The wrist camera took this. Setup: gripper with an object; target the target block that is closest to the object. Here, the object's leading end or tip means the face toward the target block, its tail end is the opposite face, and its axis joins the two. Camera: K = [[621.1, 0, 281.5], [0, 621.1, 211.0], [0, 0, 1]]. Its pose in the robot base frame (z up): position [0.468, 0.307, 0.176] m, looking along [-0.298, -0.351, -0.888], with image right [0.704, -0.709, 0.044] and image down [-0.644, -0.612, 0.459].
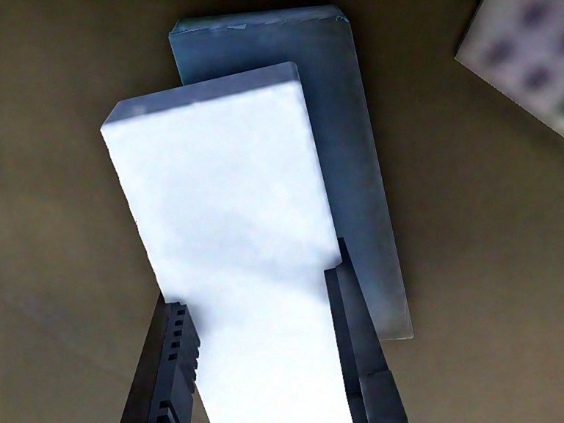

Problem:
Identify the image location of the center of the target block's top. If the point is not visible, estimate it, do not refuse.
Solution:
(305, 207)
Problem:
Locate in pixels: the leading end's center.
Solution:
(257, 264)
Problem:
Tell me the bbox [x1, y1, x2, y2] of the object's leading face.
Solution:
[110, 57, 371, 419]
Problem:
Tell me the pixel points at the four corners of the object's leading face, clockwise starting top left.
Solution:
(110, 103), (294, 57), (371, 389), (229, 419)
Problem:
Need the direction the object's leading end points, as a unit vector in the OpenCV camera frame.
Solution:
[-0.04, -0.44, 0.90]
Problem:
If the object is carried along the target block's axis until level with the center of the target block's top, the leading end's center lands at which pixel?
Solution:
(256, 240)
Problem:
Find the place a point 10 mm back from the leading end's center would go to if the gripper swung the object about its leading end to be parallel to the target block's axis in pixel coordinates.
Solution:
(257, 284)
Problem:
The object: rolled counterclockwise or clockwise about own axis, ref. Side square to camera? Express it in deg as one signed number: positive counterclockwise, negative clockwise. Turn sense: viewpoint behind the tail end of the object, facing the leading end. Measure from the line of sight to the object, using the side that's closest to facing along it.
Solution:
14.6
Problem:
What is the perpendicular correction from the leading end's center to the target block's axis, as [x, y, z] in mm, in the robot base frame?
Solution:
[17.7, -2.5, 0.0]
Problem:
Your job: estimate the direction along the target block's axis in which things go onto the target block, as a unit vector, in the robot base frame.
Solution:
[0.00, 0.00, -1.00]
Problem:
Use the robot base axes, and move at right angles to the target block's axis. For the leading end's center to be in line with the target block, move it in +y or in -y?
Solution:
-y
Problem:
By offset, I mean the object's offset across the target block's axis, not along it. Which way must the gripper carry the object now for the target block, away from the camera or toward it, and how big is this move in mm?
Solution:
Toward the camera, 9.6 mm.
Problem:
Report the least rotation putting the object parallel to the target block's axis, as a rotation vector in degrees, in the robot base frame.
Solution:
[1, 0, 0]
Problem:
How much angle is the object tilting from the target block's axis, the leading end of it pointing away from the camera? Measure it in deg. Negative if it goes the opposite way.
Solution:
1.0
